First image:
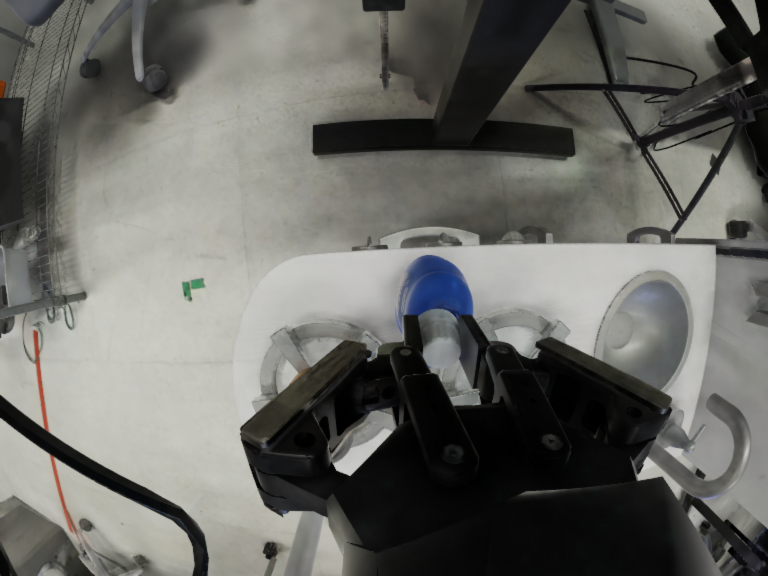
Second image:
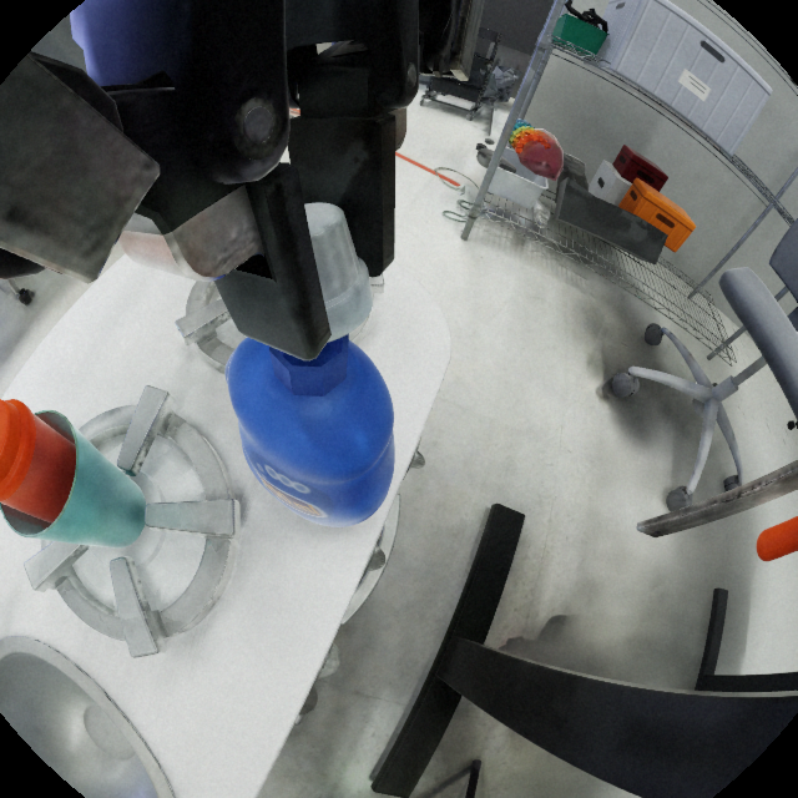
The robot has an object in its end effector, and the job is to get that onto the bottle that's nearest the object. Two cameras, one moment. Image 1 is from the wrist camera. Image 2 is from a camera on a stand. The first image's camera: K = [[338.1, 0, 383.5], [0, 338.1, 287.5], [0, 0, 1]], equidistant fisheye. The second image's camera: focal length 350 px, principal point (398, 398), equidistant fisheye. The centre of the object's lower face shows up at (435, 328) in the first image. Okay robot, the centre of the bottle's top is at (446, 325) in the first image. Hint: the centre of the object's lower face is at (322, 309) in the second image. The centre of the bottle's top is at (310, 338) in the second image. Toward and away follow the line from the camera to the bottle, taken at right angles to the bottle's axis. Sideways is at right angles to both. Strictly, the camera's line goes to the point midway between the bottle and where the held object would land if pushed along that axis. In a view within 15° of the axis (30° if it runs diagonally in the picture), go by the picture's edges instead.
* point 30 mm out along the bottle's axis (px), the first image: (456, 340)
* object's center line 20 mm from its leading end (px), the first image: (440, 350)
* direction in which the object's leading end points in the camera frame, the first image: [0.01, -0.41, 0.91]
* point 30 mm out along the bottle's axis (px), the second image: (309, 230)
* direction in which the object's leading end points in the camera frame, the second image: [0.09, 0.57, 0.82]
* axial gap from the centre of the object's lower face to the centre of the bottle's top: 3.6 mm
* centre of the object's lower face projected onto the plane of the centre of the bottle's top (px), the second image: (321, 318)
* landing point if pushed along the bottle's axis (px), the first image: (434, 327)

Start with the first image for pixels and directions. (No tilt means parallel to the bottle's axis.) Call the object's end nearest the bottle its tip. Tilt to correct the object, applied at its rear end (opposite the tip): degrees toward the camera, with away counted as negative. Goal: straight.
15°

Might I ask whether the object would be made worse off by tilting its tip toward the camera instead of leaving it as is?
Yes

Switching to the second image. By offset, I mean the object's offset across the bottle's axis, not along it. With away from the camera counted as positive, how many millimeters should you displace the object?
-5.9 mm

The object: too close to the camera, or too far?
Too far
